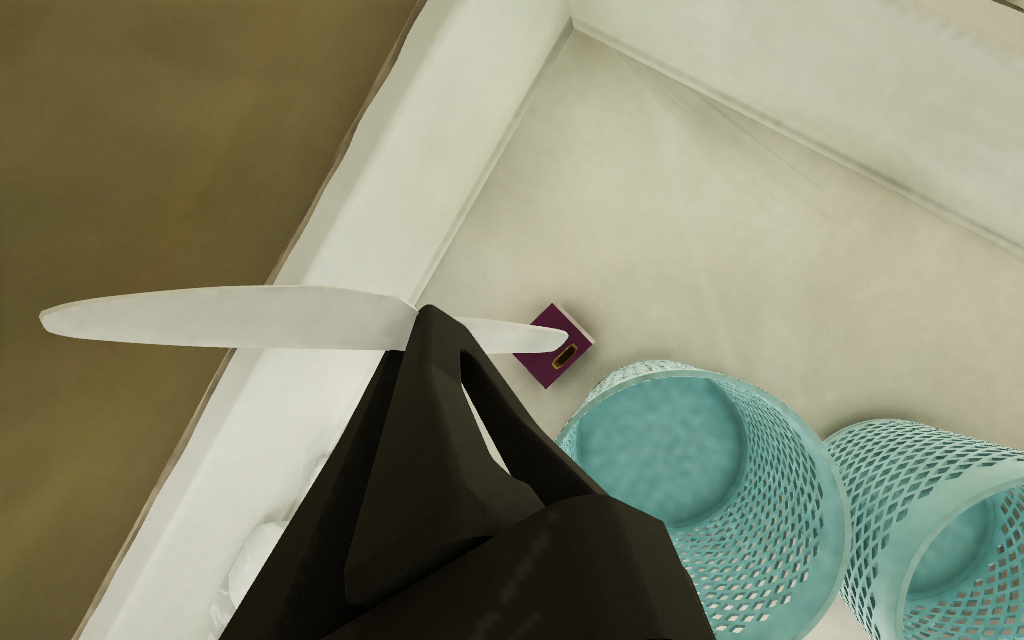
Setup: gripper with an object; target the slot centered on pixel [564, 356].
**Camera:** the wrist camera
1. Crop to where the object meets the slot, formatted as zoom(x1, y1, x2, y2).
zoom(510, 290, 620, 400)
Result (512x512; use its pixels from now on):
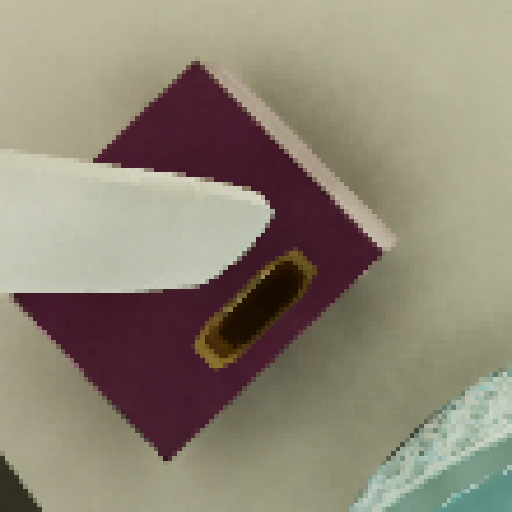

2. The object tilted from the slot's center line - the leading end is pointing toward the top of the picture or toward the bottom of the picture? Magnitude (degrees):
4 degrees down

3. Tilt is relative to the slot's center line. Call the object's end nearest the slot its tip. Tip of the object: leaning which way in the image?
Right

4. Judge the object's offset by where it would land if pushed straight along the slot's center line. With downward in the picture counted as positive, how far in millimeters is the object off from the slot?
-8 mm

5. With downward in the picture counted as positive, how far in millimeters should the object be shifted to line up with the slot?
+8 mm

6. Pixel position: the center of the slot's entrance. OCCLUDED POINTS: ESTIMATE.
[254, 309]

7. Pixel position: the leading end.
[240, 240]

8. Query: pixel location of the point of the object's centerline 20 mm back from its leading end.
[135, 232]

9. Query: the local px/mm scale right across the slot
10.4

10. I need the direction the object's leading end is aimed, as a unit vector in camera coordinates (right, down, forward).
[0.48, 0.07, 0.88]

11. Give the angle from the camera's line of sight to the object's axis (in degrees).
24

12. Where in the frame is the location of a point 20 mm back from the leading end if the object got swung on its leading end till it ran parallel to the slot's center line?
[215, 250]

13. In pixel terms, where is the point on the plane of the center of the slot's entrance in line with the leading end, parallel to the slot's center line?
[274, 226]
